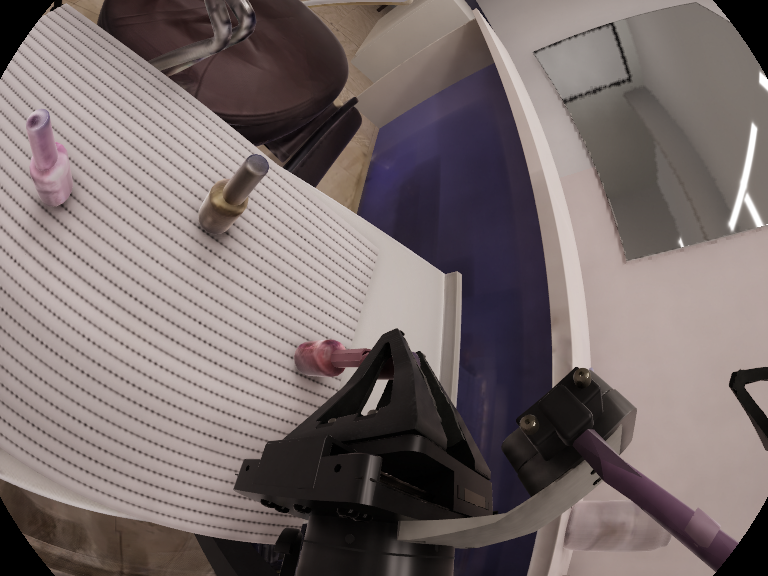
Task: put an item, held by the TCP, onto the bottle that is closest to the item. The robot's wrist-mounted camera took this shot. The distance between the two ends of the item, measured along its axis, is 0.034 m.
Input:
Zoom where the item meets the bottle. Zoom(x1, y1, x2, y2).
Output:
zoom(310, 340, 410, 440)
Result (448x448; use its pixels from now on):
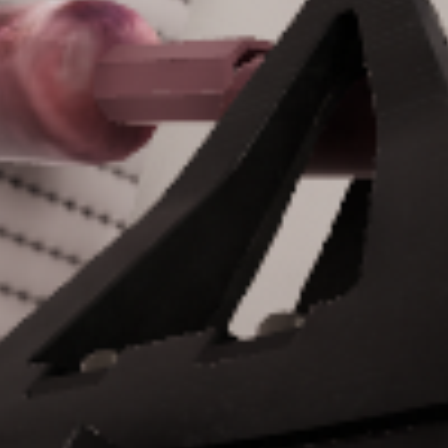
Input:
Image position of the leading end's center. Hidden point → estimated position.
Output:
(260, 118)
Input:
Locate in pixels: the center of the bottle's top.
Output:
(256, 80)
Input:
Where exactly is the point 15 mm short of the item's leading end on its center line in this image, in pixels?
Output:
(343, 116)
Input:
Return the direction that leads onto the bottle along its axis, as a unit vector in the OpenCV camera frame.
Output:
[-0.72, 0.19, 0.67]
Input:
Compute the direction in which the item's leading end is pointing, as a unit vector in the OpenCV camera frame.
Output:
[-0.73, 0.19, 0.66]
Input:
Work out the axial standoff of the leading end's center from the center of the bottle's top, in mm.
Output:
4.3 mm
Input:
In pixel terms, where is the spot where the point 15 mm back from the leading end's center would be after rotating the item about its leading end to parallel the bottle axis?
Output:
(343, 116)
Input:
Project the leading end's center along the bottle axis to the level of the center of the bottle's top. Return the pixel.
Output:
(238, 118)
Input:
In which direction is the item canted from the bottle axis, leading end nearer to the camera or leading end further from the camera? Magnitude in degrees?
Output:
nearer, 1°
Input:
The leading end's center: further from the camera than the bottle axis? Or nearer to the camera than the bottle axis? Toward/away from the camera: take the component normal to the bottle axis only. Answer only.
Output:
nearer
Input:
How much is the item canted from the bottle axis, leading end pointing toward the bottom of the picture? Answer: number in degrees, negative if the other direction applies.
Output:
0
